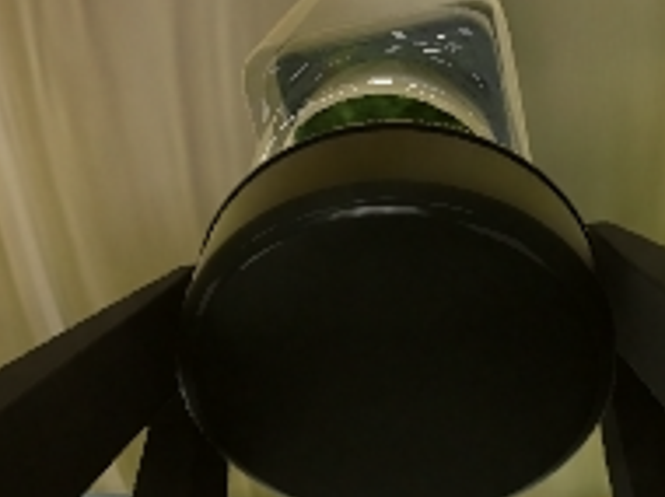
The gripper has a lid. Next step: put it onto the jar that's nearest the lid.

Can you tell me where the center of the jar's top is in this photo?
x=382, y=209
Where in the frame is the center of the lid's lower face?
x=397, y=308
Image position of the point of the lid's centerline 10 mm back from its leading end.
x=396, y=370
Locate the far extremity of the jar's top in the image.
x=367, y=321
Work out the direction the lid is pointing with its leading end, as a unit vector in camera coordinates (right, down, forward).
[0.00, -0.63, 0.78]
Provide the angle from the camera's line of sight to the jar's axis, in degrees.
27.7
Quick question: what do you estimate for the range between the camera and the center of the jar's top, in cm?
10.0 cm
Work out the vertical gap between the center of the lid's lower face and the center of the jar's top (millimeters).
23.1
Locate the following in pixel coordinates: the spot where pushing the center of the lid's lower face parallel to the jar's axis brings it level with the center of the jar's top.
x=409, y=209
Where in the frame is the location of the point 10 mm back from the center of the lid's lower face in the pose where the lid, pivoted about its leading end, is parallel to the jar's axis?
x=390, y=367
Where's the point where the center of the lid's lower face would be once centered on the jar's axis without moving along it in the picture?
x=364, y=307
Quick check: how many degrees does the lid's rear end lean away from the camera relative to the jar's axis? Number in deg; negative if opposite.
+1.8
